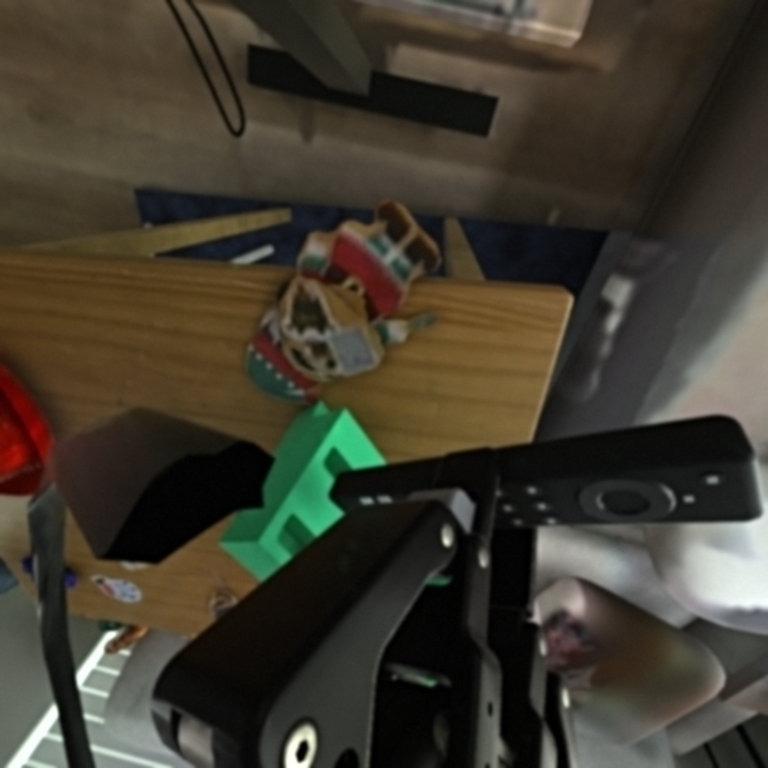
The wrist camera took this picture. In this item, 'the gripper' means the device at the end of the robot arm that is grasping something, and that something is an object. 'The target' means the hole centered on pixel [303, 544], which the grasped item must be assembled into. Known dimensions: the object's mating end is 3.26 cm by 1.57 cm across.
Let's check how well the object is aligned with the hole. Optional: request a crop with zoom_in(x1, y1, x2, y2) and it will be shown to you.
zoom_in(260, 250, 690, 680)
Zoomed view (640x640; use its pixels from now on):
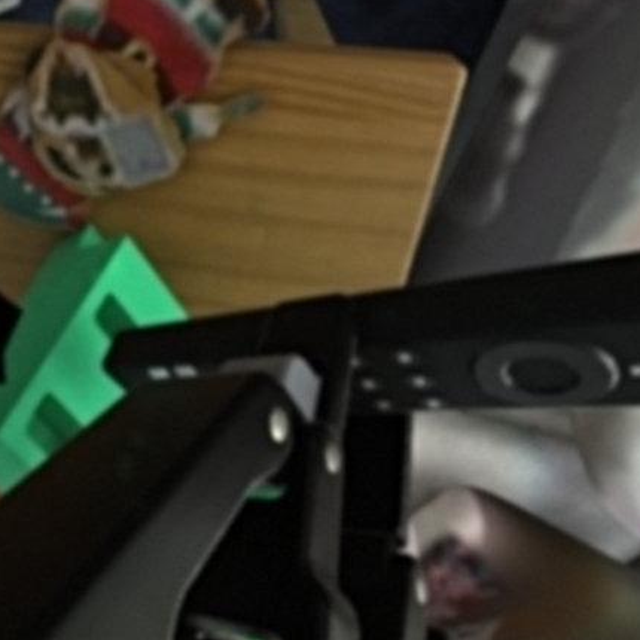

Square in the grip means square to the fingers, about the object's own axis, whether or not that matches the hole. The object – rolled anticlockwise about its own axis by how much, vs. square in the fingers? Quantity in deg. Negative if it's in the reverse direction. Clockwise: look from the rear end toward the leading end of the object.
6

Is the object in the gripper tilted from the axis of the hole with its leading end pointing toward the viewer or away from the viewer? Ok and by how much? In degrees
away, 1°

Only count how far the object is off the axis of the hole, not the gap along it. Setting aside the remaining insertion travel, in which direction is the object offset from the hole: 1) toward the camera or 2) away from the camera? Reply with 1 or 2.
2

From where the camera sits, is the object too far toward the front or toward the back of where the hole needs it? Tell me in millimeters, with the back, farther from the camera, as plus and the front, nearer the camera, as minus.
+6 mm

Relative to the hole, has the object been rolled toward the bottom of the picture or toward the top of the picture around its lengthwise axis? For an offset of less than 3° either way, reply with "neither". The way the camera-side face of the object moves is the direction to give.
down

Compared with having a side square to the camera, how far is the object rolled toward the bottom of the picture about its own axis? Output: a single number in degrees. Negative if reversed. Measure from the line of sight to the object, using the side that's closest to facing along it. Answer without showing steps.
-36
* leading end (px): (130, 374)
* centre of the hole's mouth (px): (64, 438)
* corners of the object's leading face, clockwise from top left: (113, 330), (162, 379), (148, 417), (95, 368)
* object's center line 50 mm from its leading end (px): (256, 363)
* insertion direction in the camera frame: [-0.79, 0.25, 0.56]
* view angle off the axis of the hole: 41°
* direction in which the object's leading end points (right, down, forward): [-0.78, 0.25, 0.57]
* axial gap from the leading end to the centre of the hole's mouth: 27 mm
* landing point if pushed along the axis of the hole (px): (78, 379)
